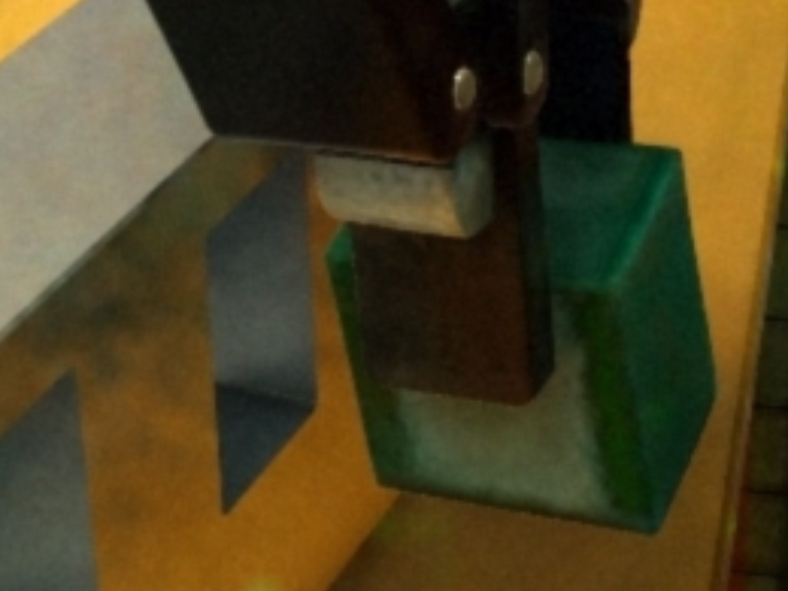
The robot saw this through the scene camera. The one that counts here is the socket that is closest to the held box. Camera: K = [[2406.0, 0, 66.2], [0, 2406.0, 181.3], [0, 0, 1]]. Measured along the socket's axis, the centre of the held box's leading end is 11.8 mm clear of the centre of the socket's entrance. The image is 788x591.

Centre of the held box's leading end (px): [383, 306]
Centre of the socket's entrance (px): [264, 327]
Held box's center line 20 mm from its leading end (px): [529, 326]
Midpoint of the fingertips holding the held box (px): [511, 323]
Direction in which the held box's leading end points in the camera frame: [-0.86, -0.10, 0.51]
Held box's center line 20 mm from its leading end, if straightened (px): [528, 337]
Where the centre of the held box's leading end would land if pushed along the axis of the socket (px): [302, 288]
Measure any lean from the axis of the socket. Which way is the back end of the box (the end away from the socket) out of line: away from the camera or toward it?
Toward it
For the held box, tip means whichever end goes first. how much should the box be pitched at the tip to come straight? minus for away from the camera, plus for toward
+2°
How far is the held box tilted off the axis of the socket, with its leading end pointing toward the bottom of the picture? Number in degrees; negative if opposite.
4
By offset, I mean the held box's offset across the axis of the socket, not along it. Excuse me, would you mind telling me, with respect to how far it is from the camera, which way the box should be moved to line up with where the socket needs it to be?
Nearer the camera
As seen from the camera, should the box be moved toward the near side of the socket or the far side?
near
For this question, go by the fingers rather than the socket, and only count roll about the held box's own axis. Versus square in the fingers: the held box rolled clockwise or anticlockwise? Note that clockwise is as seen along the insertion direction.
Anticlockwise
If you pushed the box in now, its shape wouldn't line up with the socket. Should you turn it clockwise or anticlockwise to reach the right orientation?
Turn it clockwise.
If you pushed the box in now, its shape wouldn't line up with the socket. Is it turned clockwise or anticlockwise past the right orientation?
It's turned anticlockwise past it.
